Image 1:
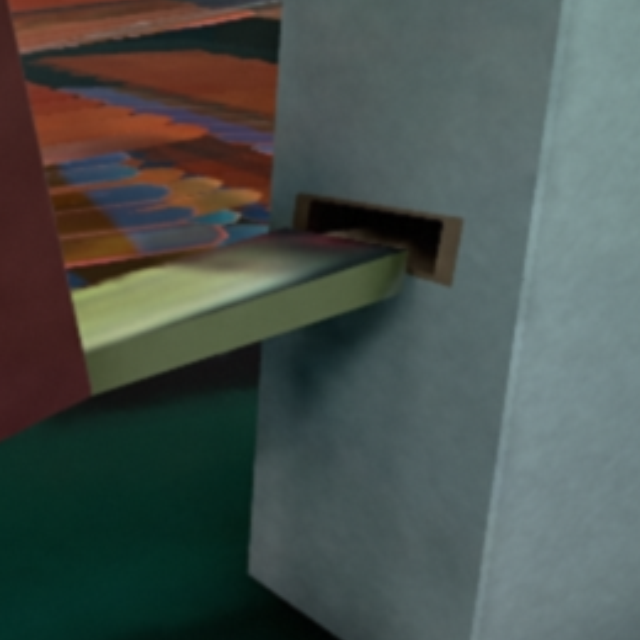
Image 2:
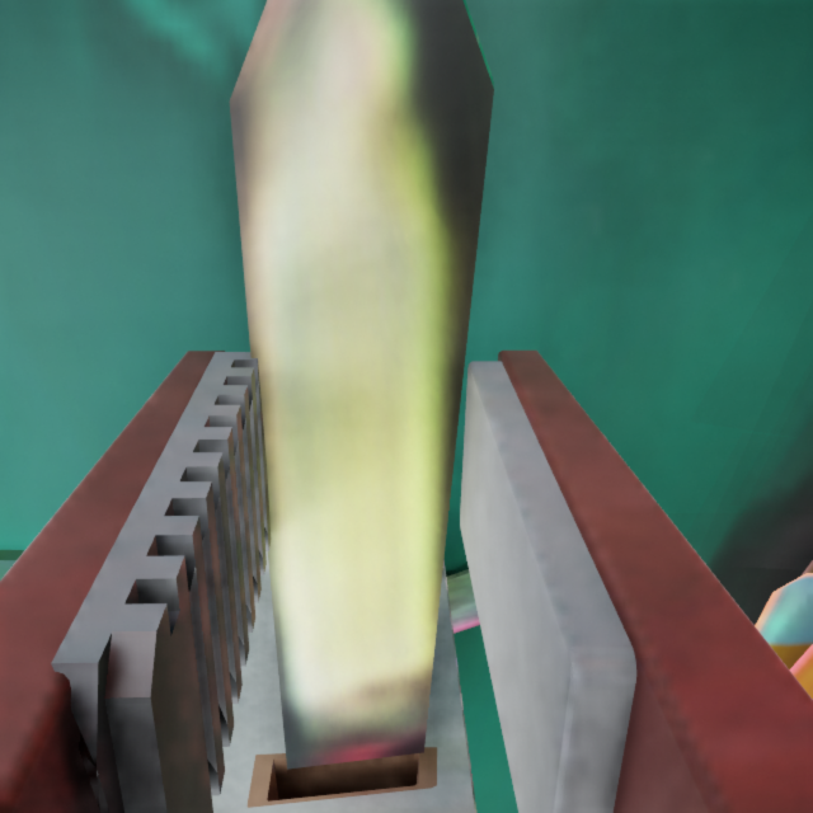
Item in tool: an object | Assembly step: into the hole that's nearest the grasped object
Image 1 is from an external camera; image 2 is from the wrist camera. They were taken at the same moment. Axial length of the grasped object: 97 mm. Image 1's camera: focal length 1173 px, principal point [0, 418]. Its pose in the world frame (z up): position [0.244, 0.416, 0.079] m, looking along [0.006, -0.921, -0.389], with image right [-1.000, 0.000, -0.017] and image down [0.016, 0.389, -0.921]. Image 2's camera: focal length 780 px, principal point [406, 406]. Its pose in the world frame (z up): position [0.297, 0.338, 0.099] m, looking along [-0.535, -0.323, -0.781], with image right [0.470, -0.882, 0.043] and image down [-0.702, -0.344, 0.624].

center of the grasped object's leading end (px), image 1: [345, 253]
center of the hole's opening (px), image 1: [368, 229]
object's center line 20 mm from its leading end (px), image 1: [187, 301]
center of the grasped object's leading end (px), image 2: [357, 750]
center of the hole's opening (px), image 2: [345, 776]
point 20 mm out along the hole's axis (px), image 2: [343, 690]
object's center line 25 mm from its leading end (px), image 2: [356, 615]
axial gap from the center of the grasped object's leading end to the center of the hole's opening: 1.5 mm
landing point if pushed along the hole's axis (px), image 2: [357, 756]
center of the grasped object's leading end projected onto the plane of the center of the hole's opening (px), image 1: [355, 251]
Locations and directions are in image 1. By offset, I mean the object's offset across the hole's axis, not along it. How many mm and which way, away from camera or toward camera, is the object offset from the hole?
2.3 mm away from the camera.
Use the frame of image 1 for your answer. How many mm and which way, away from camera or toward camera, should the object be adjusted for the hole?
2.3 mm toward the camera.
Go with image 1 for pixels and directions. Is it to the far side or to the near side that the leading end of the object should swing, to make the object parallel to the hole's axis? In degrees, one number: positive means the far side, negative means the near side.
2
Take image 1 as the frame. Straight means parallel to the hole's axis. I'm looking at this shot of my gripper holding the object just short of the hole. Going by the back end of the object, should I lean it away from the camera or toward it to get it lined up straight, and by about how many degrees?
Toward the camera, 2°
